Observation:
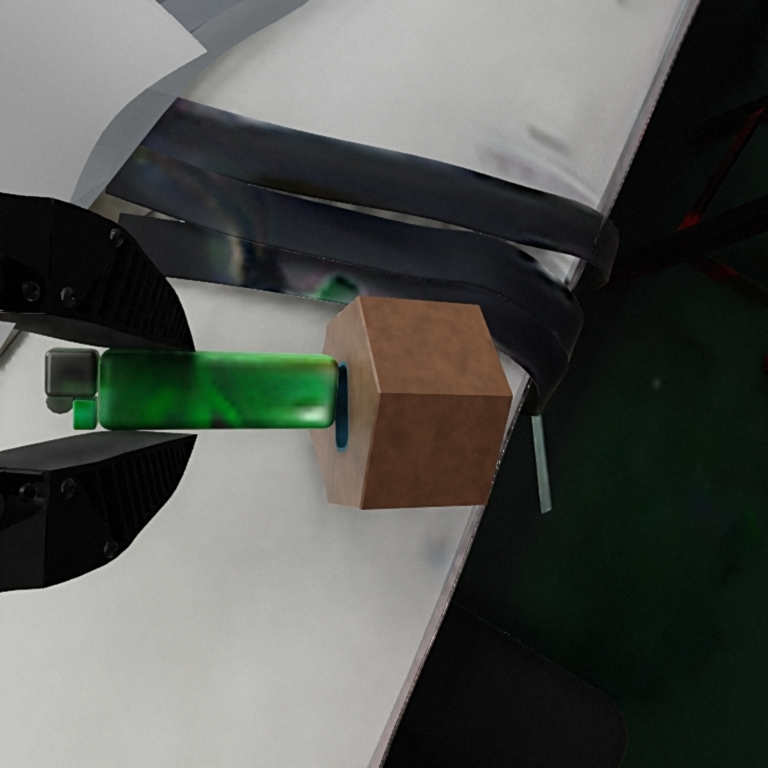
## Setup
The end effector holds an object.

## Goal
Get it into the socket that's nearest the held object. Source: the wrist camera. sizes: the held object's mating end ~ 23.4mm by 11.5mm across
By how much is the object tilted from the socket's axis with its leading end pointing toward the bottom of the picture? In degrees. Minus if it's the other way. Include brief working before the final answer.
Leading end at (335, 391)
50 mm back along its center line: (167, 387)
If it were straight, that would be at (167, 387)
The difference has a component of 0.4 px toward the top of the picture
At about 3.46 px/mm, that's 0.4 / 3.46 = 0.1 mm
Its tail end leans asin(0.1 / 50) = 0° that way
So: 0

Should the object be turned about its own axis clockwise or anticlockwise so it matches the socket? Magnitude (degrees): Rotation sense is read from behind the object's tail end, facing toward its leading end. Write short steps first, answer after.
Across its leading end, its midline runs from (333, 424) to (337, 358)
Matched to the socket, that would run from (335, 425) to (335, 358)
So it's rolled about 17° clockwise
So: Anticlockwise, 17°

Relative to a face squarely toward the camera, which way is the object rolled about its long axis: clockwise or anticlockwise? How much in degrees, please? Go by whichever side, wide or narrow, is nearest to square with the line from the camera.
Clockwise, 9°

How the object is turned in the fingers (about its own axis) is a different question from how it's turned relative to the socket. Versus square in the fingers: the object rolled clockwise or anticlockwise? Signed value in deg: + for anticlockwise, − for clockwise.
-9
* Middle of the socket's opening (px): (341, 406)
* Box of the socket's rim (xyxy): [335, 362, 348, 448]
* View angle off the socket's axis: 74°
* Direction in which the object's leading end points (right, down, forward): [0.94, 0.03, 0.33]
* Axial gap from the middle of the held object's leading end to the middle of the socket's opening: 1.9 mm
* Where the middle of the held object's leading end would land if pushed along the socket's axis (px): (341, 392)
